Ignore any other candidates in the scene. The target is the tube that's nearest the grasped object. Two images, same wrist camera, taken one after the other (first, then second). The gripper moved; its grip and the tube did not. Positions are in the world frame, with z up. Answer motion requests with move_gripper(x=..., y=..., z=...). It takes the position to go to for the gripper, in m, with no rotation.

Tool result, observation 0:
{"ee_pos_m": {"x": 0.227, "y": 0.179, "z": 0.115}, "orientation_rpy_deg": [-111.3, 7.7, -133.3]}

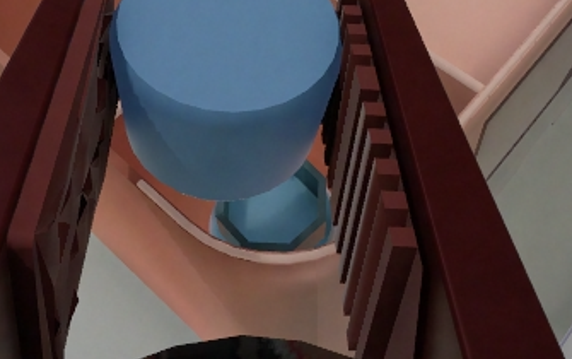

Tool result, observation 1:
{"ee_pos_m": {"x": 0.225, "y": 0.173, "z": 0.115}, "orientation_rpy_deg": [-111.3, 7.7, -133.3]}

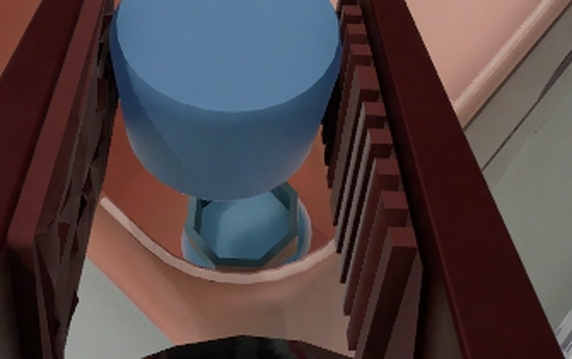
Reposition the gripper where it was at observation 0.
move_gripper(x=0.227, y=0.179, z=0.115)
